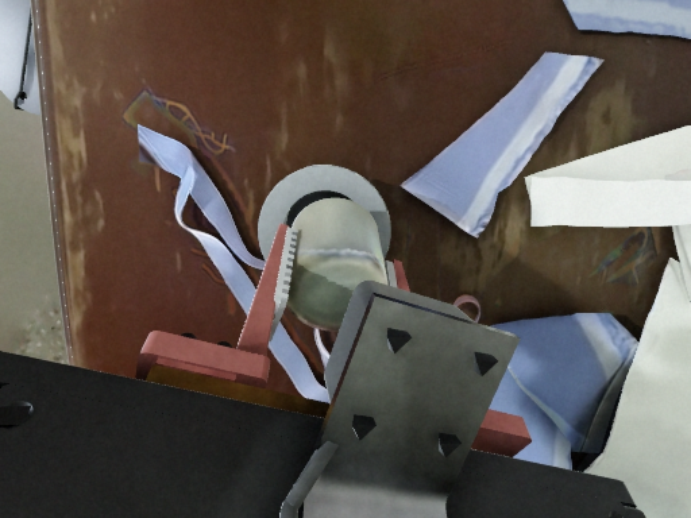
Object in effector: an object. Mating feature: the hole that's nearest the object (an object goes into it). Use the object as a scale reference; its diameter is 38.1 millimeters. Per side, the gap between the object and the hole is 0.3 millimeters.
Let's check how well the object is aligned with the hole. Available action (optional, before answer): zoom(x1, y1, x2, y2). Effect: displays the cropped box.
zoom(240, 140, 450, 350)
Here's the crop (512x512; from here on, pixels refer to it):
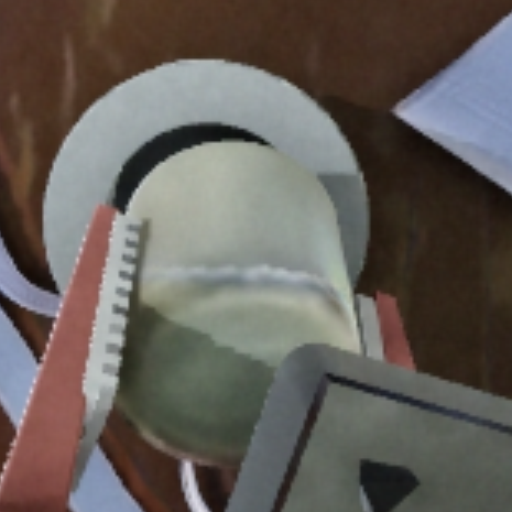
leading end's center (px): (231, 233)
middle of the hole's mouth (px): (208, 228)
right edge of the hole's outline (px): (311, 226)
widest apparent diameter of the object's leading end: 211 px
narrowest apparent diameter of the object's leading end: 181 px
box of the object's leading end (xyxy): [125, 137, 336, 319]
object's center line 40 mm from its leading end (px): (233, 374)
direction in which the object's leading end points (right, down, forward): [-0.03, -0.56, 0.83]
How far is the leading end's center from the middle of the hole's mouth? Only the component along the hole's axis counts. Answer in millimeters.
Unclear from nearly end-on: about 2 to 21 mm. A side view would help.
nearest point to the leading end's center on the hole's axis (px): (208, 234)
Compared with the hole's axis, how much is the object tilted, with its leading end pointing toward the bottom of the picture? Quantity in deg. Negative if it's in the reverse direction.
-21
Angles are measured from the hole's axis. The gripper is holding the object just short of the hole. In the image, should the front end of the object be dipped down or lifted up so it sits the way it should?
down
